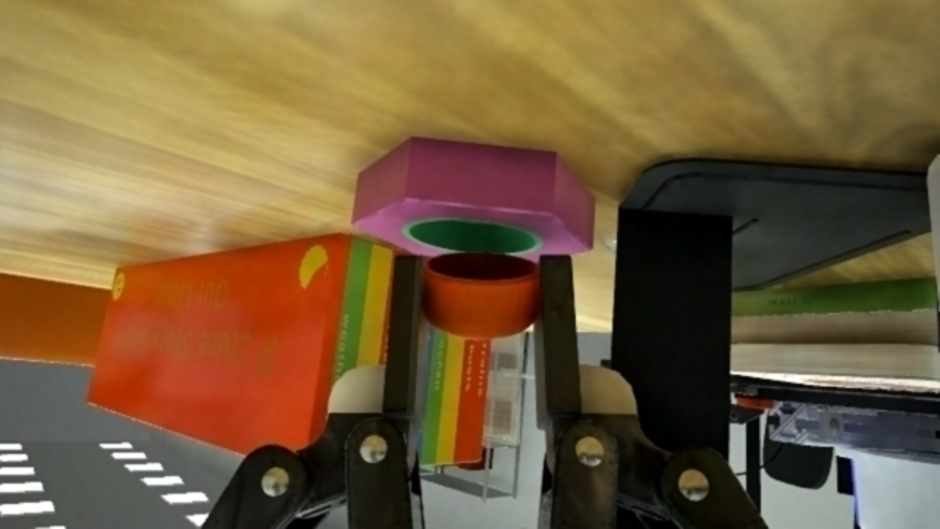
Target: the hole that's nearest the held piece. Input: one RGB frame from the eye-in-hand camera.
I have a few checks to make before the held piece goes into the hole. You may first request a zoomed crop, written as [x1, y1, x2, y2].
[310, 70, 620, 380]
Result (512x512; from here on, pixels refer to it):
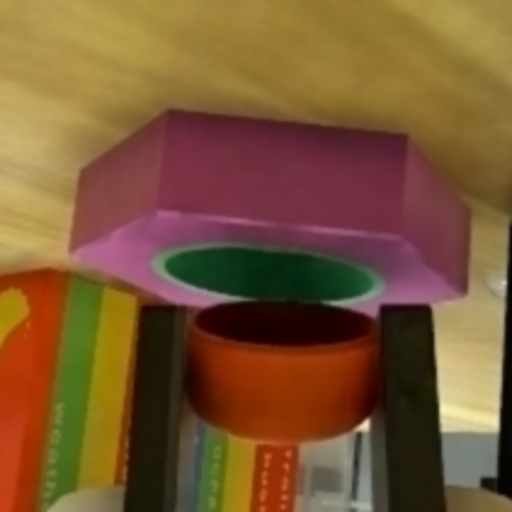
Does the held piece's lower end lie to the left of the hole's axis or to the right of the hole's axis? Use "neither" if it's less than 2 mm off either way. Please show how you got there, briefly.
Leading end at (283,321), hole at (268,277)
Gap along the axis ≈ 11.1 mm
Pushed straight in, it lands at (290,247)
Its miss has a component of 18.6 px to the right
Scale that way ≈ 6.32 px/mm
Offset = 18.6 / 6.32 = 2.9 mm
Final answer: Right
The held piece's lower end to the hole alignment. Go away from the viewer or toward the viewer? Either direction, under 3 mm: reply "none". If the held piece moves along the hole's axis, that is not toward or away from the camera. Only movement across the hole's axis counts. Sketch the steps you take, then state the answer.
Leading end at (283,321), hole at (268,277)
Gap along the axis ≈ 11.1 mm
Pushed straight in, it lands at (290,247)
Its miss has a component of 31.9 px toward the viewer
Scale that way ≈ 1.64 px/mm
Offset = 31.9 / 1.64 = 19.5 mm
Final answer: Away
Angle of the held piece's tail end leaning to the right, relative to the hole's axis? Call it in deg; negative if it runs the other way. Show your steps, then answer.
Leading end at (283,321)
10 mm back along its center line: (280,386)
If it were straight, that would be at (276,389)
The difference has a component of 4.0 px to the right
At about 6.86 px/mm, that's 4.0 / 6.86 = 0.6 mm
Its tail end leans asin(0.6 / 10) = 3° that way, so its leading end points to the left
Final answer: 3
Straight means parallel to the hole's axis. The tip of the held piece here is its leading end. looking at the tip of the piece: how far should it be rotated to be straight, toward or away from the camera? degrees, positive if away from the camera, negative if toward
+26°
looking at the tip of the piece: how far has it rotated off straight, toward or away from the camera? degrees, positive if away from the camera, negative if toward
-26°
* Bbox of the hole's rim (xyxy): [164, 247, 373, 302]
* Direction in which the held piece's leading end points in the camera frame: [0.03, -0.97, -0.25]
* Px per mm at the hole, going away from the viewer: 1.4
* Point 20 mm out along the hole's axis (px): (257,395)
